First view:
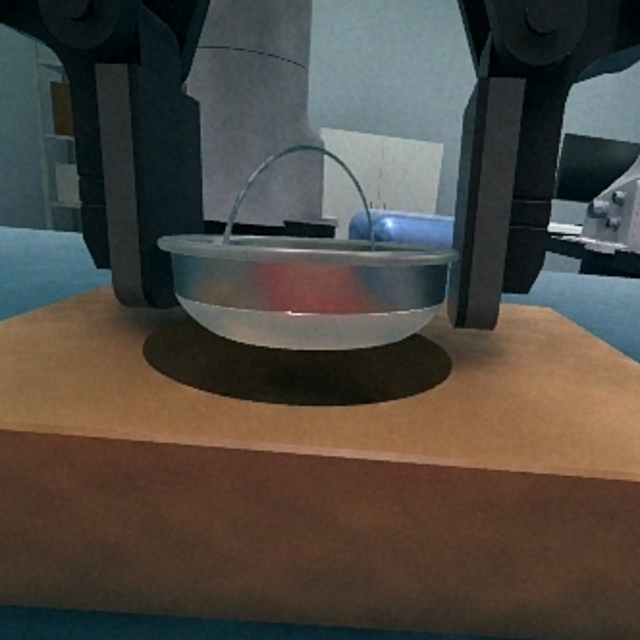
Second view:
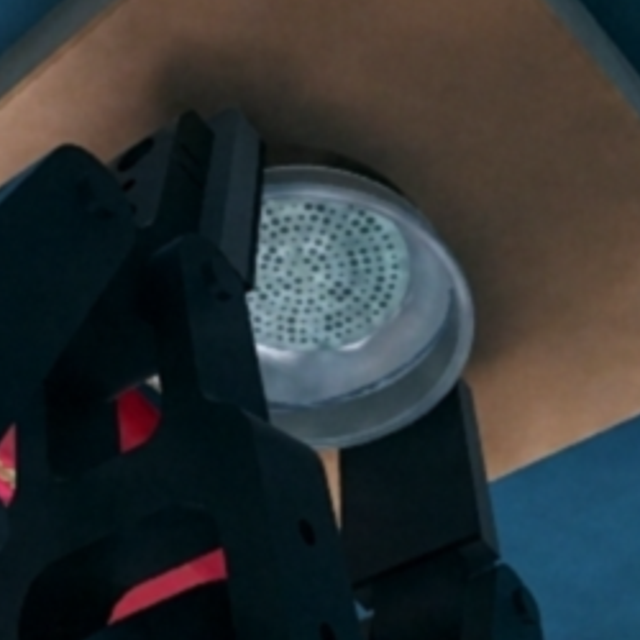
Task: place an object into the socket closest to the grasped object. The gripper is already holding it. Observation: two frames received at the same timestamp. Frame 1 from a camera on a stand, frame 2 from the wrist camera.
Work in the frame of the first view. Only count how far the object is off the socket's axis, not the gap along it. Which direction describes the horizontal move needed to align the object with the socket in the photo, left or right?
Left
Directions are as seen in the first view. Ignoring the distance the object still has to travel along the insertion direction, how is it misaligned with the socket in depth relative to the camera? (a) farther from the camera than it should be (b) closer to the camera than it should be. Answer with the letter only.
a
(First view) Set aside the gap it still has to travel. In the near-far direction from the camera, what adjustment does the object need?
Move it nearer the camera.
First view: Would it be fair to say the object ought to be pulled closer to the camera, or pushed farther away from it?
pulled
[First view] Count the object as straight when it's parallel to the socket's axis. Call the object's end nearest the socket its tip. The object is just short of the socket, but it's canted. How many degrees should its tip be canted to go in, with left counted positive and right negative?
+3°
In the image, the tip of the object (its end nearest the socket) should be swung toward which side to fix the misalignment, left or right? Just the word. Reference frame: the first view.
left
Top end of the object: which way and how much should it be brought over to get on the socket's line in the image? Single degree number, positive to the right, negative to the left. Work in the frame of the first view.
3°
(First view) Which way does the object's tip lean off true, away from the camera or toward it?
Toward
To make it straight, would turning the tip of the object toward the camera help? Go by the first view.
No
